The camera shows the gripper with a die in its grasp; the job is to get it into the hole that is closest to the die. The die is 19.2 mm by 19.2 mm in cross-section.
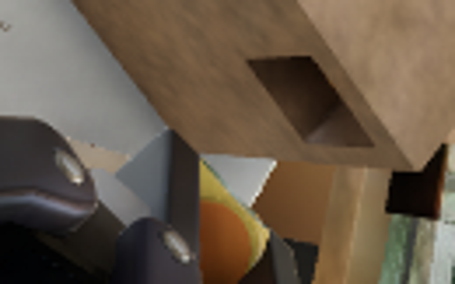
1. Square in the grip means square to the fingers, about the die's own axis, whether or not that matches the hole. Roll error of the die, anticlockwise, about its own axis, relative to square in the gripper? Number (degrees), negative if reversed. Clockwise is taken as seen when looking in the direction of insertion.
-1
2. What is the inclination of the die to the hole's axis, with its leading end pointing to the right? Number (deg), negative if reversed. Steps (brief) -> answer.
Leading end at x=231, y=191
10 mm back along its center line: x=187, y=234
If it were straight, that would be at x=192, y=235
The difference has a component of 4.7 px to the left
At about 6.17 px/mm, that's 4.7 / 6.17 = 0.8 mm
Its rear end leans asin(0.8 / 10) = 5° that way, so its leading end points to the right
=> 5
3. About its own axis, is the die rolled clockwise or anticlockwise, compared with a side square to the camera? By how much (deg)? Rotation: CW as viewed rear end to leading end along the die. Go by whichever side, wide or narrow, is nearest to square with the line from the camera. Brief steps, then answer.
Across its leading end, its midline runs from x=193, y=151 to x=269, y=230
Square to the camera, that would run from x=192, y=148 to x=271, y=234
So it's rolled about 21° clockwise
=> 21 deg clockwise
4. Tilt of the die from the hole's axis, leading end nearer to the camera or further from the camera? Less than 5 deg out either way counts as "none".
Nearer
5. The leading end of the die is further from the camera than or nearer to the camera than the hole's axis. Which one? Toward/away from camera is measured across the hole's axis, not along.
Further
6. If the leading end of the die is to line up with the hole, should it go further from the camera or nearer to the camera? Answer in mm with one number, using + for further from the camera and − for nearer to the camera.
-5.3
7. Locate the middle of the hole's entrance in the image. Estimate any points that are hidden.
x=308, y=102
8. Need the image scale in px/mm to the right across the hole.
5.9
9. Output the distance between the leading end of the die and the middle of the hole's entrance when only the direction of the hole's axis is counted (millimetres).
19.1
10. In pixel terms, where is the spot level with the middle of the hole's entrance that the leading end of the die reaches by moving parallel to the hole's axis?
x=300, y=113
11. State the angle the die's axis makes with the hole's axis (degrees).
23
